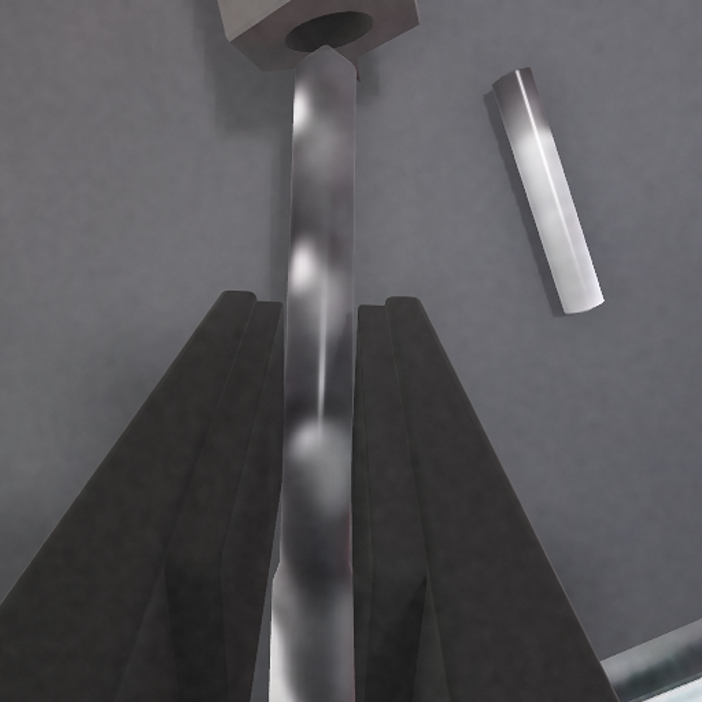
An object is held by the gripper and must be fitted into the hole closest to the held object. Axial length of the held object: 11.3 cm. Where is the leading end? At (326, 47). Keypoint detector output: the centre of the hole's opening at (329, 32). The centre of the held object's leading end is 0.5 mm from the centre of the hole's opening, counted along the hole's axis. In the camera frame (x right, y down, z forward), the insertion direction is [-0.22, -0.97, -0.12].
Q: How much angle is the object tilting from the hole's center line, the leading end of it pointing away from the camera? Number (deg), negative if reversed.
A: 14
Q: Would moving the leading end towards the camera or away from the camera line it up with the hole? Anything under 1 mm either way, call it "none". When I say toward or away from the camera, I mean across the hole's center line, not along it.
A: towards
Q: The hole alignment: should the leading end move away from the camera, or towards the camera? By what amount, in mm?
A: towards, 3.0 mm
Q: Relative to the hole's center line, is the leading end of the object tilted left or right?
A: right
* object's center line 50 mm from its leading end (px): (317, 431)
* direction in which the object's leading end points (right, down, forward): [0.02, -0.99, 0.11]
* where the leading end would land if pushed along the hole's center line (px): (325, 42)
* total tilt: 19°
